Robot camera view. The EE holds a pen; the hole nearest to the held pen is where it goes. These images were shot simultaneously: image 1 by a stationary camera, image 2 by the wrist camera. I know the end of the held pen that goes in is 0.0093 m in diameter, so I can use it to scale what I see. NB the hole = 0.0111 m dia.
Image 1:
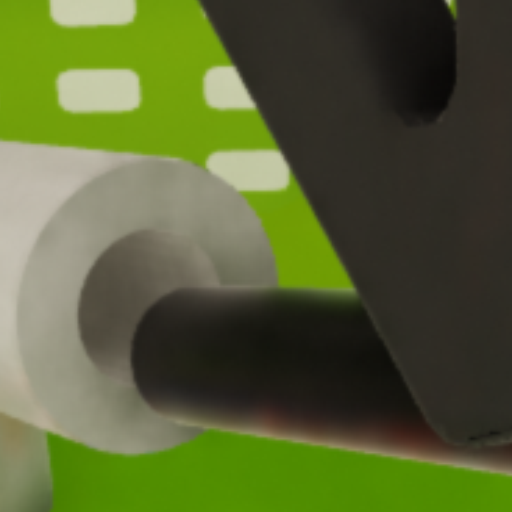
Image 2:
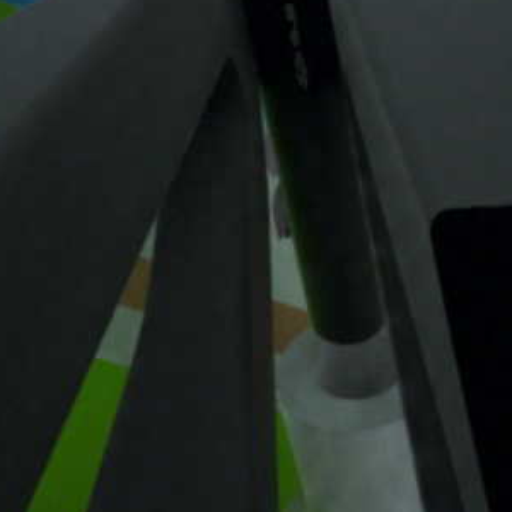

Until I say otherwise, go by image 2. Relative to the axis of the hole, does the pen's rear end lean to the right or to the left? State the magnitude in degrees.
1° right
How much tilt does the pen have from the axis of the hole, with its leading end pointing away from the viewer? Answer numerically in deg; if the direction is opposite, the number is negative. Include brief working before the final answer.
If it were straight, the pen would be seen about 50° from end-on
It's seen about 44° from end-on
Its rear end leans 50 - 44 = 6° toward the viewer, so its leading end points away from the viewer
Final answer: 6
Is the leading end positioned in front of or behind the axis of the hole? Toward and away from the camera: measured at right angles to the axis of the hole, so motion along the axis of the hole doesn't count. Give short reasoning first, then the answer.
Image 2: leading end at [349, 319], hole at [359, 364]
Image 1: leading end at [187, 354], hole at [150, 309]
Let g be the gap along the axis, d the offset away from image 2's camera, and s the offset to the right in image 2
s ≈ 0.0 mm
In image 2 it looks 5.4 mm out along the axis: 0.73 g + 0.68 d = 5.4
In image 1 it looks 2.4 mm across the axis (down is positive): 0.94 d + 0.35 s = 2.4
Solving: g = 5.0 mm, d = 2.6 mm
Final answer: behind
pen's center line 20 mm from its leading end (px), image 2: [325, 186]
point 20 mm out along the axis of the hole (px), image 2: [330, 227]
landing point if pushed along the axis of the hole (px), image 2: [356, 350]
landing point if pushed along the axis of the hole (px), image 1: [152, 345]
